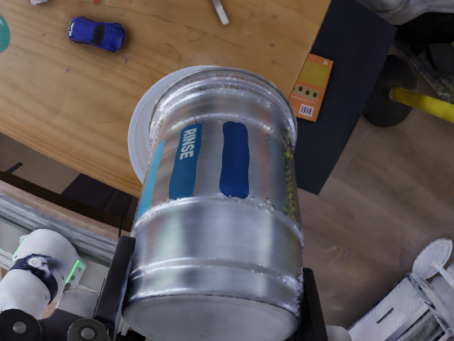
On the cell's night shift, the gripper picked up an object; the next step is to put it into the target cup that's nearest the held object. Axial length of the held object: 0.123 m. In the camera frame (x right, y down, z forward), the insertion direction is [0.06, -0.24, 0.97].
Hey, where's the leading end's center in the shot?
[222, 136]
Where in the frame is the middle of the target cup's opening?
[206, 146]
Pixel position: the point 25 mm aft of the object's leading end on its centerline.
[221, 161]
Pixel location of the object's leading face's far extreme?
[226, 189]
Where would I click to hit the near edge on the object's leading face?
[217, 66]
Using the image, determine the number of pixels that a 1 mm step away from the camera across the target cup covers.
1.3
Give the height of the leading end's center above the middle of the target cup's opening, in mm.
23.3
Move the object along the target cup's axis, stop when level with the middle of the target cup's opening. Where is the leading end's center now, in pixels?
[221, 126]
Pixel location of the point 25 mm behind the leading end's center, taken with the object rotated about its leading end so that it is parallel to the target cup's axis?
[224, 148]
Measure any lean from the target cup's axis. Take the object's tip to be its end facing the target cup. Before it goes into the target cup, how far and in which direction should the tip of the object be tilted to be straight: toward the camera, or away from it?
18° away from the camera
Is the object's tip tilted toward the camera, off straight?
Yes.
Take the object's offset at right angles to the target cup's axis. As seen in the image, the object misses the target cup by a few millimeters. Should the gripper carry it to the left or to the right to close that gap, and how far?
To the left, 11.6 mm
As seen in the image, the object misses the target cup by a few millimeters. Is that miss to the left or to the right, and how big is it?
To the right, 11.6 mm
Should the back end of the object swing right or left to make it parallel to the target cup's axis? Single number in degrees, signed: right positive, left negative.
+5
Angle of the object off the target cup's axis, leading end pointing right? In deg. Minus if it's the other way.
+5
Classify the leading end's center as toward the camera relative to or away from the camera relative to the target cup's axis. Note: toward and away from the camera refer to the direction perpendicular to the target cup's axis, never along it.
Toward
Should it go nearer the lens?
No
